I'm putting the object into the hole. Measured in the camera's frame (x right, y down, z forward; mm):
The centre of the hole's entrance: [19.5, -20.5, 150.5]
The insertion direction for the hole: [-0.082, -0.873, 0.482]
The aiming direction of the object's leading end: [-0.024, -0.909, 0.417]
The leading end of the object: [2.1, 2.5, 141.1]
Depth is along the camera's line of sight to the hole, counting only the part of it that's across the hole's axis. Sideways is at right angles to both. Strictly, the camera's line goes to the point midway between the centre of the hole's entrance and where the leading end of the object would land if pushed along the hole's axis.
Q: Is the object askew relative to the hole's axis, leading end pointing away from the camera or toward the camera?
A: Toward
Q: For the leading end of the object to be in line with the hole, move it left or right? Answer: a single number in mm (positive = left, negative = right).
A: -19.7
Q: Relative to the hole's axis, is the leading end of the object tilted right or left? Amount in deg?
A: Right, 3.9°
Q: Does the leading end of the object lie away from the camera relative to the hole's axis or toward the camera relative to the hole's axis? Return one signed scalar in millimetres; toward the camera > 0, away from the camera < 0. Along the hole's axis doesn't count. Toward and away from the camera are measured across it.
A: -0.2
